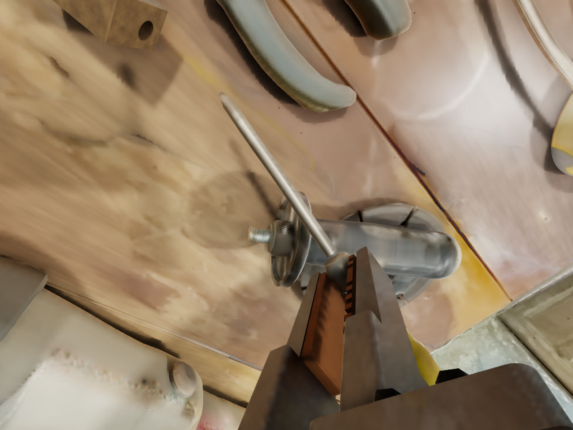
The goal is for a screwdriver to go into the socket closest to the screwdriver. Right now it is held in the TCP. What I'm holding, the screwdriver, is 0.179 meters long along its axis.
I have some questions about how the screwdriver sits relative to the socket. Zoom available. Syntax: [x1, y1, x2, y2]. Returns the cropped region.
[90, 0, 310, 220]
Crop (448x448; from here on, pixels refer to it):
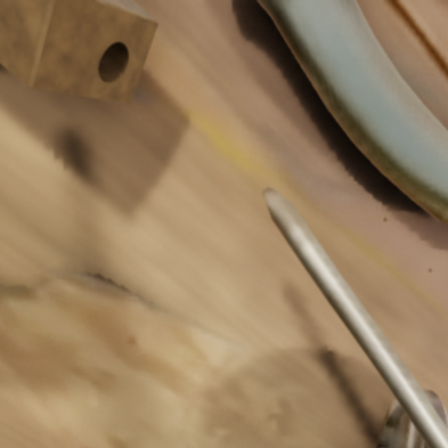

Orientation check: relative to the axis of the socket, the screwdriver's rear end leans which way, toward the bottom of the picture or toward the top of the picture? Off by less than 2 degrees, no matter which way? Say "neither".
Down

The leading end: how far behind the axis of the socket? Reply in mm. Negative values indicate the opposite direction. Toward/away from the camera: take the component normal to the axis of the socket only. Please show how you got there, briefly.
Leading end at x=266, y=188, socket at x=113, y=62
Gap along the axis ≈ 32.9 mm
Pushed straight in, it lands at x=120, y=68
Its miss has a component of 9.2 px away from the viewer
Scale that way ≈ 4.32 px/mm
Offset = 9.2 / 4.32 = 2.1 mm
Final answer: 2.1

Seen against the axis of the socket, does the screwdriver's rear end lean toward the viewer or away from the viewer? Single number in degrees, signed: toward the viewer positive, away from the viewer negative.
4
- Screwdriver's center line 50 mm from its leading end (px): x=424, y=422
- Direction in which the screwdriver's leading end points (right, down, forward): [-0.56, -0.83, 0.00]
